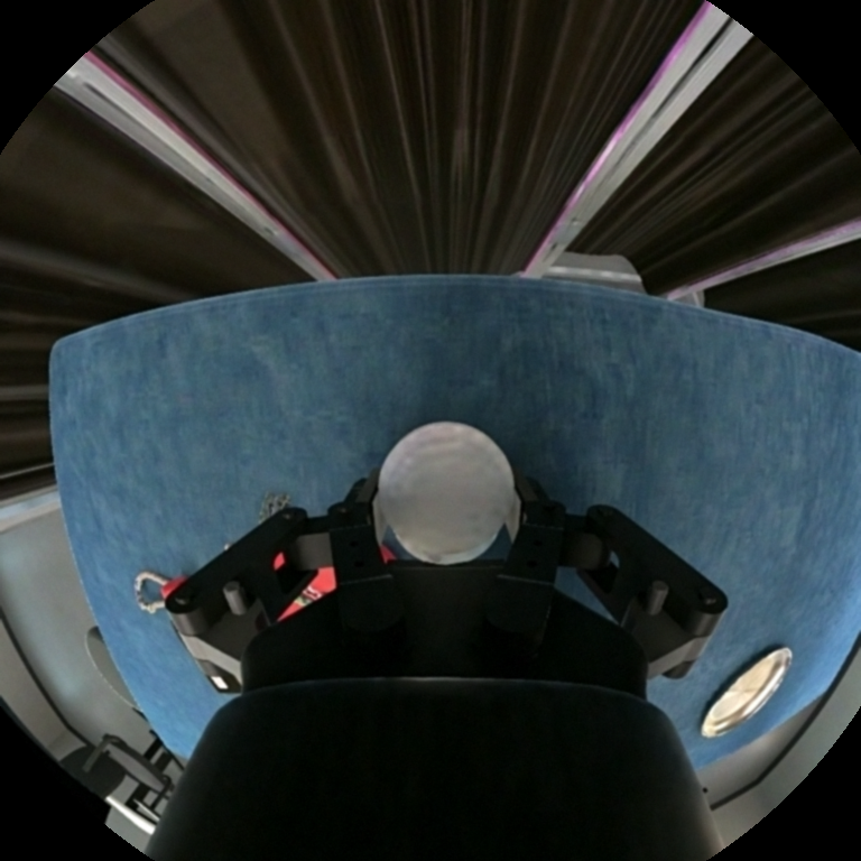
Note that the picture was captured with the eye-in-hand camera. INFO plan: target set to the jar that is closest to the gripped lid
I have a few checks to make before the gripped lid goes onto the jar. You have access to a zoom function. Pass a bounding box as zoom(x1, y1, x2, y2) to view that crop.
zoom(290, 310, 630, 650)
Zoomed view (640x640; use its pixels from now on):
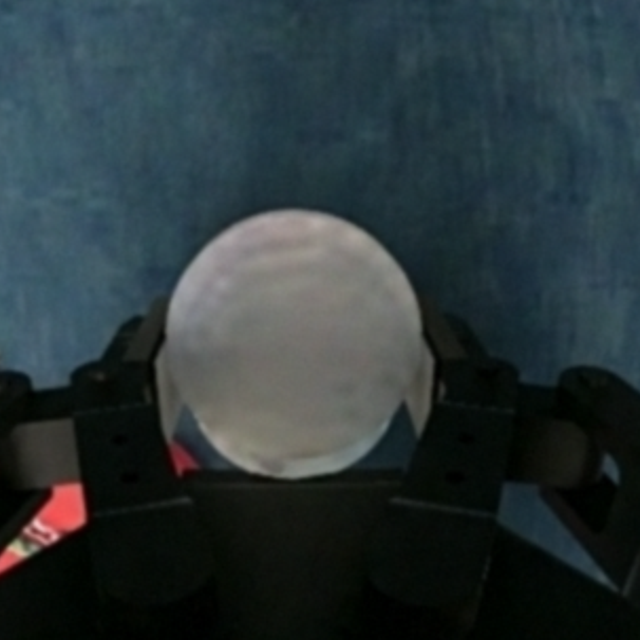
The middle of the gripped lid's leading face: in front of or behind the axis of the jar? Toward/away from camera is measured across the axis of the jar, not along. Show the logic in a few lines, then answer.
Leading end at (293, 330), jar at (293, 387)
Gap along the axis ≈ 5.0 mm
Pushed straight on, it lands at (293, 324)
Its miss has a component of 63.0 px toward the viewer
Scale that way ≈ 4.23 px/mm
Offset = 63.0 / 4.23 = 14.9 mm
Answer: In front
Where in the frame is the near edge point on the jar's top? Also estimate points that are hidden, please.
(294, 283)
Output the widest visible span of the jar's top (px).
213 px
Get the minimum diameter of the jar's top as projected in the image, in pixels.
196 px
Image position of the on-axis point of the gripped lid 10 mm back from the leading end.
(293, 344)
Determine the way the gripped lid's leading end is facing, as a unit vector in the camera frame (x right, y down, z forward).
[0.05, -0.12, 0.99]
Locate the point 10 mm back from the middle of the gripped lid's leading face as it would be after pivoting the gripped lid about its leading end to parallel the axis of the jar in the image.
(293, 344)
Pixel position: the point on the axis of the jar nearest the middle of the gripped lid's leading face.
(293, 395)
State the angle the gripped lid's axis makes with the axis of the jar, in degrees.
0°
